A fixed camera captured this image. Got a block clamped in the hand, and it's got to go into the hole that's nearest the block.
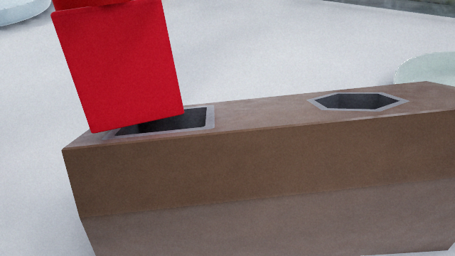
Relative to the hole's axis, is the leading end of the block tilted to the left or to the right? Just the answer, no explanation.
Right
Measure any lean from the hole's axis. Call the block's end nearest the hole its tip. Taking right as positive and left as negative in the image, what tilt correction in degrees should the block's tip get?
-4°
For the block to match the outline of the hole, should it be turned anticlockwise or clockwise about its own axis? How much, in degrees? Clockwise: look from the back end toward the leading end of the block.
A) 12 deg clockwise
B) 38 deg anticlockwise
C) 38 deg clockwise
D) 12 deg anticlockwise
A
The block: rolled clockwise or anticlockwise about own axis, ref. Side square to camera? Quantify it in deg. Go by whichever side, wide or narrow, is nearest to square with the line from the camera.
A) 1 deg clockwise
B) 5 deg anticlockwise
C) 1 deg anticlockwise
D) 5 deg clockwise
D
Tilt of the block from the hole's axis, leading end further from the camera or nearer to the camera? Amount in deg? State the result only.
6 deg further
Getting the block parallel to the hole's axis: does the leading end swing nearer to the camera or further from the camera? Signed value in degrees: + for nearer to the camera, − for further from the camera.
6
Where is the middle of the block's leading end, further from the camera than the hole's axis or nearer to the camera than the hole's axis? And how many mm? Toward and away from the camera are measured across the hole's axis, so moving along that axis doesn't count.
1.0 mm nearer
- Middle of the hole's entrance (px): [166, 119]
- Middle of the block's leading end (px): [139, 109]
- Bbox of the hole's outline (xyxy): [113, 106, 206, 136]
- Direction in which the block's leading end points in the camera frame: [0.13, 0.91, 0.40]
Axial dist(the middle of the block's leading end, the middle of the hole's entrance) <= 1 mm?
No
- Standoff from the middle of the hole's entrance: 5.5 mm
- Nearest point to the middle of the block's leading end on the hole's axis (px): [164, 105]
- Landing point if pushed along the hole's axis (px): [142, 123]
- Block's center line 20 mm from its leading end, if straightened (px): [129, 55]
